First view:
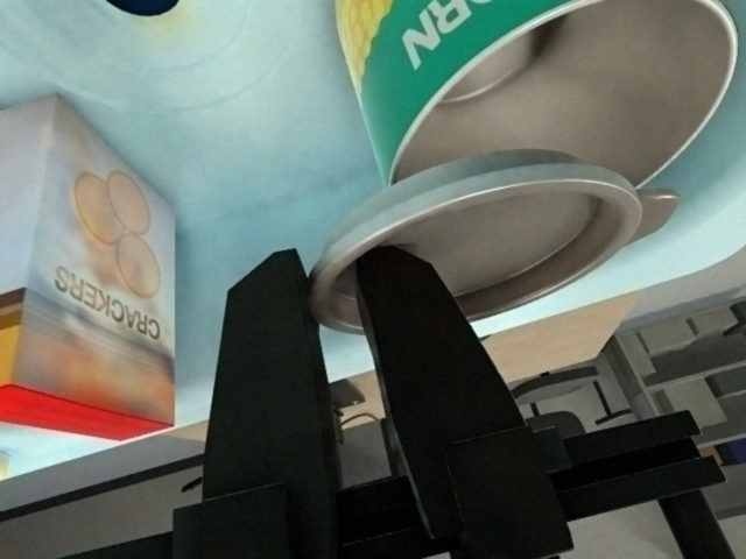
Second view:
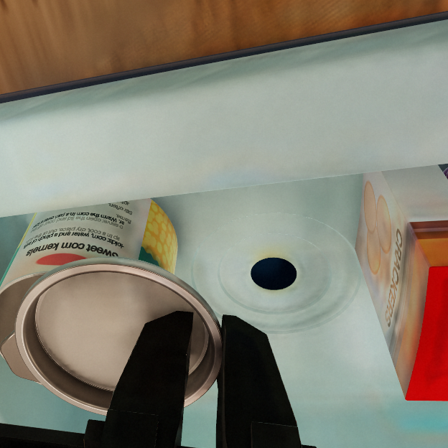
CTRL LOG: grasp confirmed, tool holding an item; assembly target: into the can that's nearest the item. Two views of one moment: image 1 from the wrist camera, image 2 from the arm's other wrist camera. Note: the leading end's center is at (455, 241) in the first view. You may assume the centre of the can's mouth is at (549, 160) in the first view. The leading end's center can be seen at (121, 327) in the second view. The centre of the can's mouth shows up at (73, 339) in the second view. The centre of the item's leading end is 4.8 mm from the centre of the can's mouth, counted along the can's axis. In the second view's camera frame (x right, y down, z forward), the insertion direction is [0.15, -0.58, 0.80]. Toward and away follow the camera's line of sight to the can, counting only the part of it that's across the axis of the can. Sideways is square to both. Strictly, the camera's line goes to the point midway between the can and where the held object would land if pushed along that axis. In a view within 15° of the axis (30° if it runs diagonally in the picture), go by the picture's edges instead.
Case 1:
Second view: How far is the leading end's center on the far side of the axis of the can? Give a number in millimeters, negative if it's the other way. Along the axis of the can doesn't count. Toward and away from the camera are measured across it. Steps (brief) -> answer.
The second view: leading end at (121, 327), can at (73, 339)
The first view: leading end at (455, 241), can at (549, 160)
Let g be the gap along the axis, d the offset away from the second view's camera, and s the offset to the right in the second view
s ≈ 13.7 mm
In the second view it looks -7.6 mm out along the axis: 0.77 g + 0.64 d - 0.03 s = -7.6
In the first view it looks 4.8 mm out along the axis: 0.84 g - 0.37 d - 0.4 s = 4.8
Solving: g = 4.8 mm, d = -17.0 mm
Final answer: -17.0
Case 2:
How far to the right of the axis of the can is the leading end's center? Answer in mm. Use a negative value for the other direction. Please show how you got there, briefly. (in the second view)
Leading end at (121, 327), can at (73, 339)
Gap along the axis ≈ 4.8 mm
Pushed straight in, it lands at (124, 316)
Its miss has a component of 42.6 px to the right
Scale that way ≈ 3.1 px/mm
Offset = 42.6 / 3.1 = 13.7 mm
Final answer: 13.7
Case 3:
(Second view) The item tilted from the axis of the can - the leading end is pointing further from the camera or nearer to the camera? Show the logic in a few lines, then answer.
If it were straight, the item would be seen about 48° from end-on
It's seen about 44° from end-on
Its back end leans 48 - 44 = 4° nearer to the camera, so its leading end points further from the camera
Final answer: further
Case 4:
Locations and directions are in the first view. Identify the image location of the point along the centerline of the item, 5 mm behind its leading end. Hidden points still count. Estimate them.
(463, 263)
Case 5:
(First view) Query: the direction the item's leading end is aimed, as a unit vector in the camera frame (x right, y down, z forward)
[-0.20, -0.90, 0.39]
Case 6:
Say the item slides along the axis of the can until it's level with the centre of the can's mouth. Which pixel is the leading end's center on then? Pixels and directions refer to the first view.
(448, 222)
